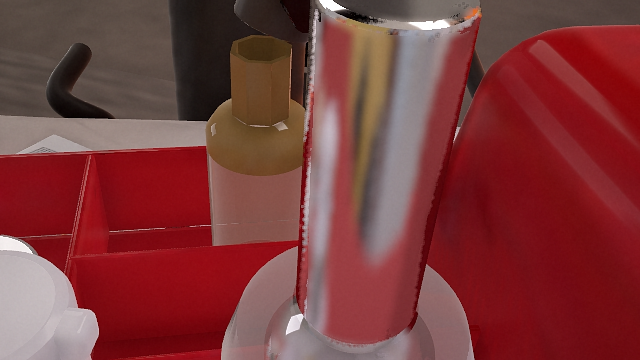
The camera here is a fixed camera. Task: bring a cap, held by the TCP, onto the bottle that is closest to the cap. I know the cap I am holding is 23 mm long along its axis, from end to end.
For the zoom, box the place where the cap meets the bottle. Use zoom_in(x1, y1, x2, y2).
zoom_in(210, 0, 350, 140)
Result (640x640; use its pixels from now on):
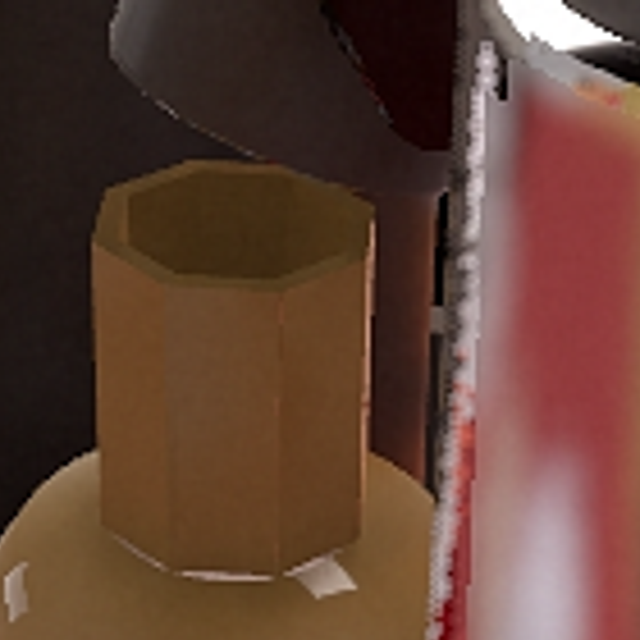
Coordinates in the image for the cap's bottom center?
(281, 119)
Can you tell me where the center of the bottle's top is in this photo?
(233, 223)
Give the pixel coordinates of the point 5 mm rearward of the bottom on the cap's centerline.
(312, 39)
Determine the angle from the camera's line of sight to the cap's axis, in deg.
75
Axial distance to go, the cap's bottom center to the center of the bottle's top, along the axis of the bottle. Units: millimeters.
7 mm
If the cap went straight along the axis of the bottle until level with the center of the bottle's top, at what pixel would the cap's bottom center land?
(280, 222)
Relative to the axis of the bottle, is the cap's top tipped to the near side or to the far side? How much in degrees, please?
9° to the far side
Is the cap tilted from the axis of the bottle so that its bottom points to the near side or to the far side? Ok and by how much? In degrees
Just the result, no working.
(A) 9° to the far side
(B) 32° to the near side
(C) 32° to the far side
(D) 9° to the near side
D
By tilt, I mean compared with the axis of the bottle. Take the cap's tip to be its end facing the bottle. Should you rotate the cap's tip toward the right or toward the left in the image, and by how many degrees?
Toward the right, 20°
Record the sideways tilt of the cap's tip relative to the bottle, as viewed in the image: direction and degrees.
Left, 20°
